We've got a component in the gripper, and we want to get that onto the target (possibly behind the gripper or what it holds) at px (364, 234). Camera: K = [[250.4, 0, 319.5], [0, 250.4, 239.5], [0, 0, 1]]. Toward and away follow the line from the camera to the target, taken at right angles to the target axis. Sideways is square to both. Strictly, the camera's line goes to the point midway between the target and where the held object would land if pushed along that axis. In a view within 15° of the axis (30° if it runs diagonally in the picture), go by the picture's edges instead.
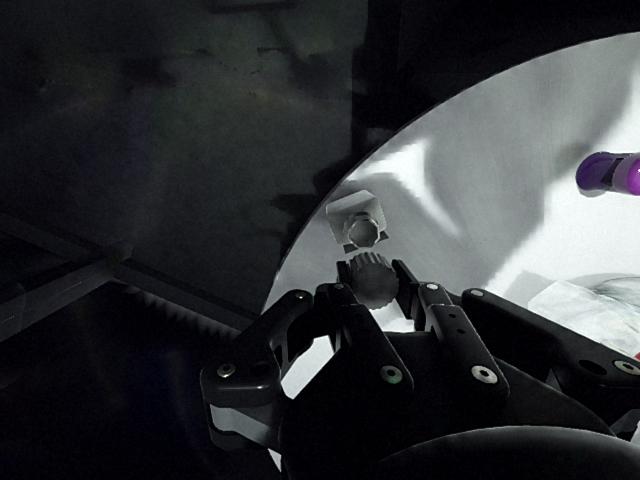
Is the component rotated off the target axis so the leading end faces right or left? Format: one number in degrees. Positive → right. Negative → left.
-1

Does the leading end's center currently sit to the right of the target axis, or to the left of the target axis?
left

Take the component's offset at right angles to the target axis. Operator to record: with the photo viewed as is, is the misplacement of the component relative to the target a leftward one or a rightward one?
Leftward

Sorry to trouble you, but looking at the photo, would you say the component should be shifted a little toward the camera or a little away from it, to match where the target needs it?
toward

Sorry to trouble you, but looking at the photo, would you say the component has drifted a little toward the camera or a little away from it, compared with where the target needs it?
away

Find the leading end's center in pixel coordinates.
(367, 274)

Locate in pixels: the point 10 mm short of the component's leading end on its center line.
(370, 281)

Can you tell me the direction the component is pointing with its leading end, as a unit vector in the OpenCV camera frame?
[-0.01, -0.30, 0.95]

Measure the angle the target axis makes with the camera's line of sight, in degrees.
19°

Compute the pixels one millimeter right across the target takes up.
1.2

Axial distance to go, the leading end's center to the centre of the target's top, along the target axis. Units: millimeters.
Hard to tell at this size: roughly 30 to 52 mm. A closer look would help.

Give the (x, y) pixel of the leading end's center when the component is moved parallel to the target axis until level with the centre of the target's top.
(357, 249)

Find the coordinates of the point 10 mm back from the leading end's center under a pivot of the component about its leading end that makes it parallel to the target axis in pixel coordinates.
(370, 281)

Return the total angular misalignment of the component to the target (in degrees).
1°
